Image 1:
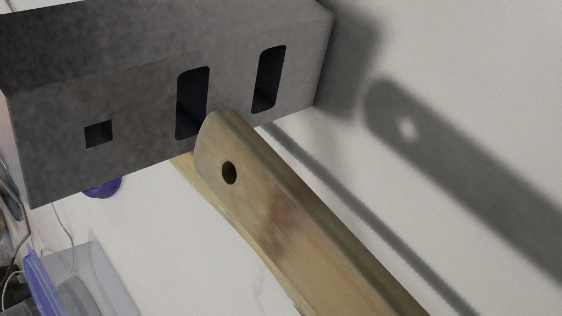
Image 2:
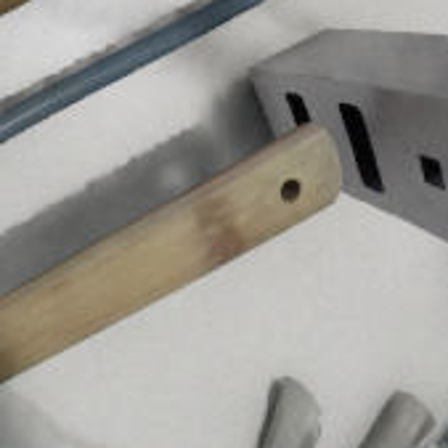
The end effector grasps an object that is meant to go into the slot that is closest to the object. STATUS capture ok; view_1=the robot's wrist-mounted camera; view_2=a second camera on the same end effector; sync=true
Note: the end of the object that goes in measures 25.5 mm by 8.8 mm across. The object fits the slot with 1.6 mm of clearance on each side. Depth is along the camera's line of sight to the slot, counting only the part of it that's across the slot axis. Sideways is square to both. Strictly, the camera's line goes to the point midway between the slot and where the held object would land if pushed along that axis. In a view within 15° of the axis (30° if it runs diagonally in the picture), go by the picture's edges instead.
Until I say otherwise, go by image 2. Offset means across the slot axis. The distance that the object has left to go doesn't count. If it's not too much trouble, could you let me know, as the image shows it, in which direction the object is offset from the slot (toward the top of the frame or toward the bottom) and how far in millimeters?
Toward the top of the frame, 2.4 mm

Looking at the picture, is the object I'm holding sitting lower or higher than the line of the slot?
higher

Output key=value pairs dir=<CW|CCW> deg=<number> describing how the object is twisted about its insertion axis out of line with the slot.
dir=CW deg=13

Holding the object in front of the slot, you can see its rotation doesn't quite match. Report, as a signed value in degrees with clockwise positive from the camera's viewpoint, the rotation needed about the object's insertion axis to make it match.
-13 degrees

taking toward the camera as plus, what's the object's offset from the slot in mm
+2.8 mm
